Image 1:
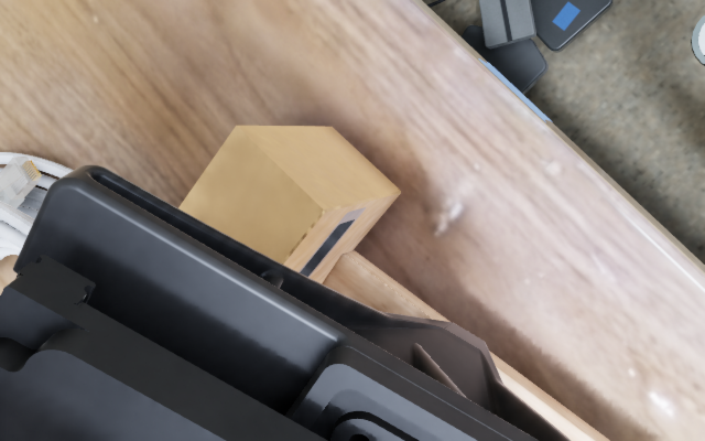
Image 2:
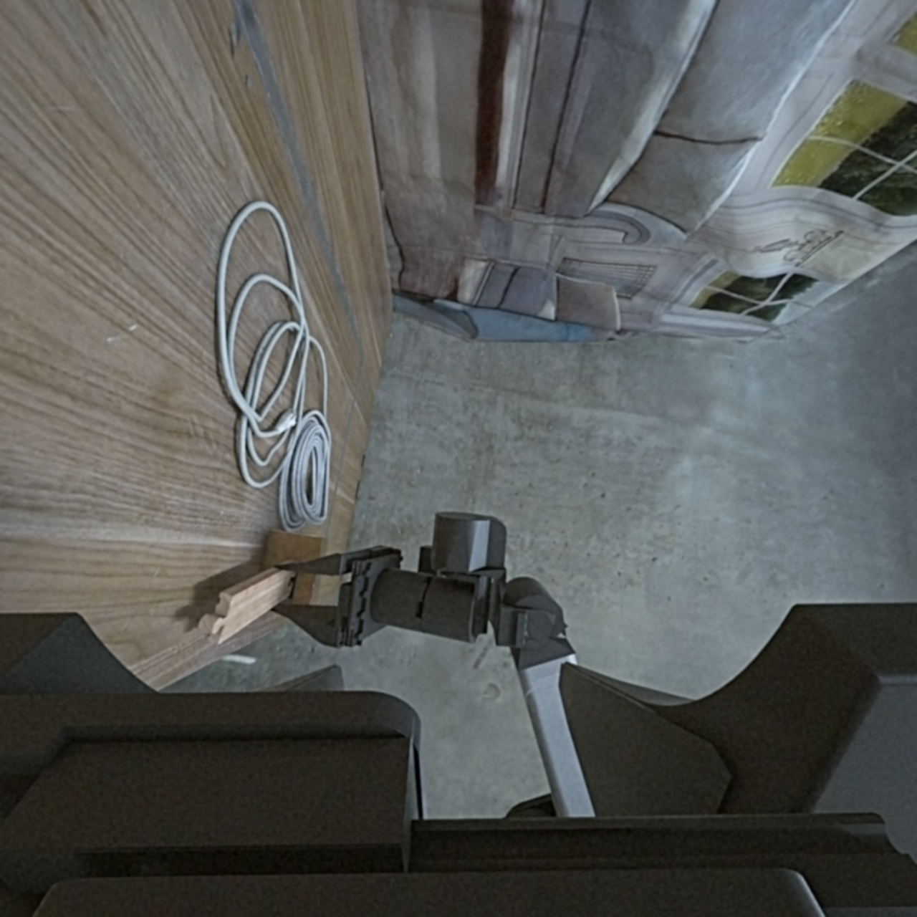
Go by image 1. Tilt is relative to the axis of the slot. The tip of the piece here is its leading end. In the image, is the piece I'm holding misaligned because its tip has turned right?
No
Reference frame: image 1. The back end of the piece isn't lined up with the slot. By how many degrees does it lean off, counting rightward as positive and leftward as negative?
+7.4°
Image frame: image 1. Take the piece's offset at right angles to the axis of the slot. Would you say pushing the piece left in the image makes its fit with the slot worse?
Yes
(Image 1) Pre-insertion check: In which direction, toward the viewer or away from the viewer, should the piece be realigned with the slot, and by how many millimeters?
Toward the viewer, 2.1 mm
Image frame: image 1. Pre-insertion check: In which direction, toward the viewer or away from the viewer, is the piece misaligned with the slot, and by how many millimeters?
Away from the viewer, 2.1 mm
